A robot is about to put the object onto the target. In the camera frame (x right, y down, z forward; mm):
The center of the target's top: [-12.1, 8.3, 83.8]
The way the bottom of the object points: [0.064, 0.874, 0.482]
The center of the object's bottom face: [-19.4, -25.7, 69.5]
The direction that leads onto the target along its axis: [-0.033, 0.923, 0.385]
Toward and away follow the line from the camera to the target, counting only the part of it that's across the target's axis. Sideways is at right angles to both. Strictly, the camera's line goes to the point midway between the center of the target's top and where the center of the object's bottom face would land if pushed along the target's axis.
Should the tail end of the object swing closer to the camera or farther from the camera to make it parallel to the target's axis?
farther
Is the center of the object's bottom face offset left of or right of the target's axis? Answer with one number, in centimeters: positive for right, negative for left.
-0.84
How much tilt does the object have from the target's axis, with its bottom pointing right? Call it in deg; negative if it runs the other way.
7
